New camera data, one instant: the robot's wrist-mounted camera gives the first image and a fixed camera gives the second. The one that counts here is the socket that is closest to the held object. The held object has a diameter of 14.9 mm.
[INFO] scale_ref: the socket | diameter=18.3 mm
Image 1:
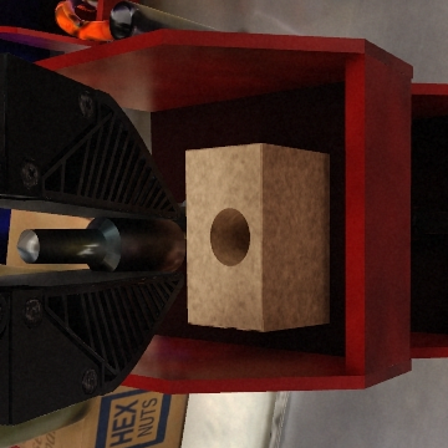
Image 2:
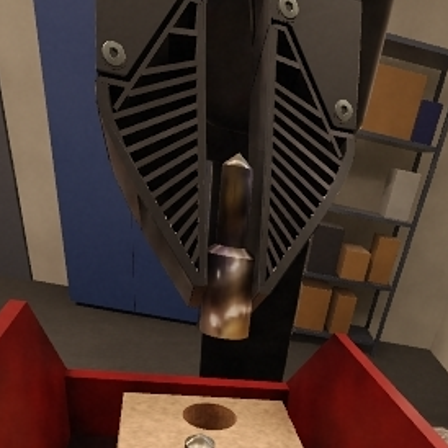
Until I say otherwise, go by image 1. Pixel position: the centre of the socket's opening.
(229, 237)
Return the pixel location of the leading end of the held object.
(166, 246)
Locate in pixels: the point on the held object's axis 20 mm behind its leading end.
(107, 246)
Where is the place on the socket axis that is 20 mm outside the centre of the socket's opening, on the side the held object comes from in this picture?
(177, 236)
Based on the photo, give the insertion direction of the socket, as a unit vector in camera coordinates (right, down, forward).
[0.57, -0.06, 0.82]
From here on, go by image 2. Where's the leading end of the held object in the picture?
(224, 332)
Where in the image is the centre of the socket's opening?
(210, 416)
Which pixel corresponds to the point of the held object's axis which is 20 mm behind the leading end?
(230, 260)
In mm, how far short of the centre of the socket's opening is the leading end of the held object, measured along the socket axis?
27.4 mm
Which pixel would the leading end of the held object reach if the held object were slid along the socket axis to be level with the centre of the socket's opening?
(216, 409)
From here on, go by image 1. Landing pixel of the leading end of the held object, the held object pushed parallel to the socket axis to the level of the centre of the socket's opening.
(239, 246)
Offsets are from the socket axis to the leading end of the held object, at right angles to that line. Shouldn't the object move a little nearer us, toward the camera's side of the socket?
No
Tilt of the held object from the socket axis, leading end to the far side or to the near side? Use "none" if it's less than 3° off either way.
Far side
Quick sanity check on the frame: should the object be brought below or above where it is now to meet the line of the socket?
Above
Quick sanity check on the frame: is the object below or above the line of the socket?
Below
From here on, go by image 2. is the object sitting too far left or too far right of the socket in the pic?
too far right
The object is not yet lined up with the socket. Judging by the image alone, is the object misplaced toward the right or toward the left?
Toward the right
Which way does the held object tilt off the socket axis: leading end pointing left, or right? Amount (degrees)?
1° right
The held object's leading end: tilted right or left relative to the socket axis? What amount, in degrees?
1° right
